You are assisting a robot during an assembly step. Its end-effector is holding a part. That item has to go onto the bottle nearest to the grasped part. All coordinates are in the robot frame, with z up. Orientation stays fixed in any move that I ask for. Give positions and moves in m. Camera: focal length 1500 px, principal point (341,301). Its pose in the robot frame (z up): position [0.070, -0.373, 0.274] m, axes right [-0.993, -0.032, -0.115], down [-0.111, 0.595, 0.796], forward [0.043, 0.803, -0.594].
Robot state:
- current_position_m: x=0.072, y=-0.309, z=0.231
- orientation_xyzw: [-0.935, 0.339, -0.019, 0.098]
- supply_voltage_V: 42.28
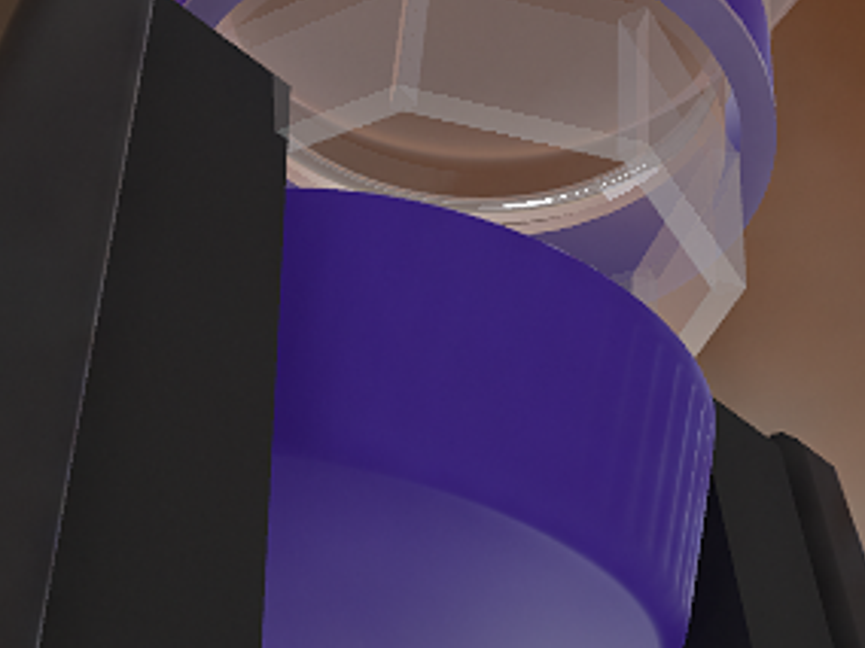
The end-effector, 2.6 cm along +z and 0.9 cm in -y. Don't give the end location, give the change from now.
x=0.000, y=-0.009, z=0.026
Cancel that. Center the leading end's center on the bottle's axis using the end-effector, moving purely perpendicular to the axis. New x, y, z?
x=0.069, y=-0.315, z=0.231
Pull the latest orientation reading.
[-0.935, 0.339, -0.019, 0.098]
